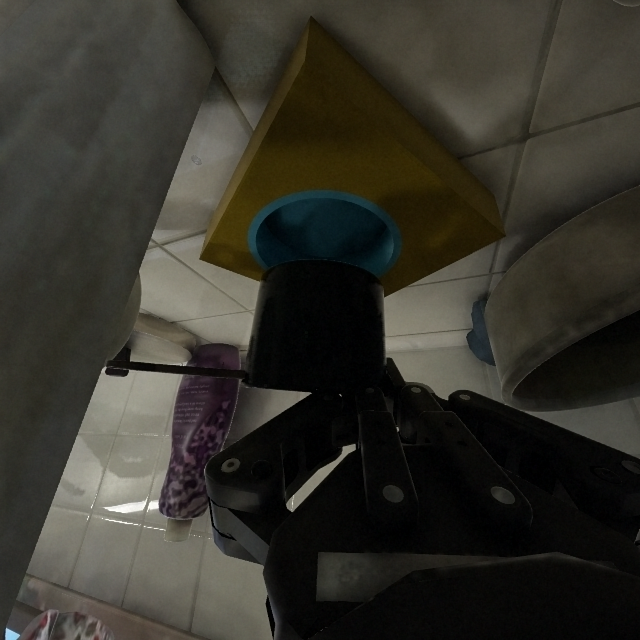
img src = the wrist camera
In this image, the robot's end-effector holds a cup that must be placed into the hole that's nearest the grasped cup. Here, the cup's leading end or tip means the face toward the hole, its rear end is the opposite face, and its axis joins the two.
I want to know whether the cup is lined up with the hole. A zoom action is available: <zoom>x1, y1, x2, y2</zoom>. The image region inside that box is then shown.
<zoom>110, 80, 480, 450</zoom>
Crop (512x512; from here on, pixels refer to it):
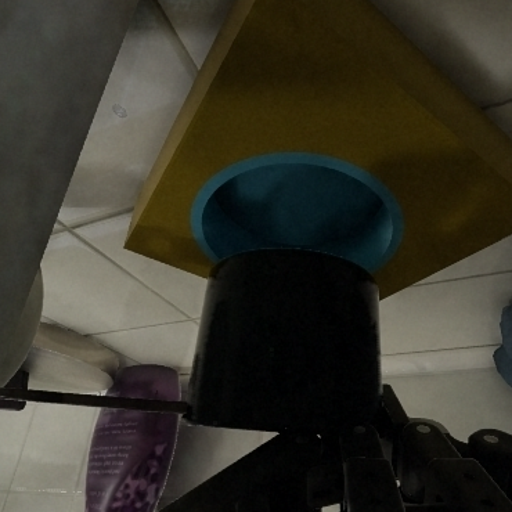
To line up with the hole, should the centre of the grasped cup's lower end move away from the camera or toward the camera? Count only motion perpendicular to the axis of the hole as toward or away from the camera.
toward
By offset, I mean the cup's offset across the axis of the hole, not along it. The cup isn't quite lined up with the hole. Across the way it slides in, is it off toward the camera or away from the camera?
away
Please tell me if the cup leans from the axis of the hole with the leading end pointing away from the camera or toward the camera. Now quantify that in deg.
toward, 11.3°
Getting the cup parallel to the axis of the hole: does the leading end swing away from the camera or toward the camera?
away
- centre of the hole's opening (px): (296, 238)
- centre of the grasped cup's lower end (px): (293, 281)
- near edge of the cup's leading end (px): (294, 244)
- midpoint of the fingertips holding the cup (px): (366, 405)
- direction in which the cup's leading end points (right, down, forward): [0.07, -0.97, 0.23]
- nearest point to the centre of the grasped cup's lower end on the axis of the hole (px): (295, 262)
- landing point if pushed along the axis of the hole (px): (294, 258)
